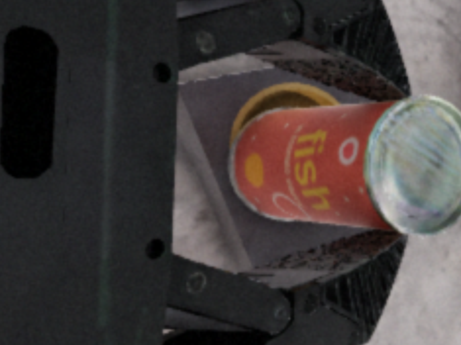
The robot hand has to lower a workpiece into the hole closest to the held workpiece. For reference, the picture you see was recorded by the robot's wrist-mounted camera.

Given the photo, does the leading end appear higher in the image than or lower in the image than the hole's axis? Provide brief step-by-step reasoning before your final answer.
Leading end at (292, 163), hole at (300, 145)
Gap along the axis ≈ 0.3 mm
Pushed straight in, it lands at (291, 163)
Its miss has a component of 18.3 px toward the bottom of the picture
Scale that way ≈ 2.19 px/mm
Offset = 18.3 / 2.19 = 8.4 mm
Answer: Lower

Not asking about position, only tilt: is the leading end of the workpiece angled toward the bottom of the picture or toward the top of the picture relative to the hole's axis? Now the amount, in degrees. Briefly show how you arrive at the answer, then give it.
Leading end at (292, 163)
50 mm back along its center line: (363, 165)
If it were straight, that would be at (364, 165)
The difference has a component of 0.8 px toward the top of the picture
At about 2.49 px/mm, that's 0.8 / 2.49 = 0.3 mm
Its rear end leans asin(0.3 / 50) = 0° that way
Answer: 0°

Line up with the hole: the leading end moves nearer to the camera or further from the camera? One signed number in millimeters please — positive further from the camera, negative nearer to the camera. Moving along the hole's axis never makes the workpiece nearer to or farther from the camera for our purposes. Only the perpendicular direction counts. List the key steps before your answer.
Leading end at (292, 163), hole at (300, 145)
Gap along the axis ≈ 0.3 mm
Pushed straight in, it lands at (291, 163)
Its miss has a component of 8.6 px nearer to the camera
Scale that way ≈ 2.23 px/mm
Offset = 8.6 / 2.23 = 3.9 mm
Answer: 3.9

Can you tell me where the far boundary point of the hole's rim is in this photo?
(352, 147)

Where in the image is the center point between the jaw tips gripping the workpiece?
(400, 165)
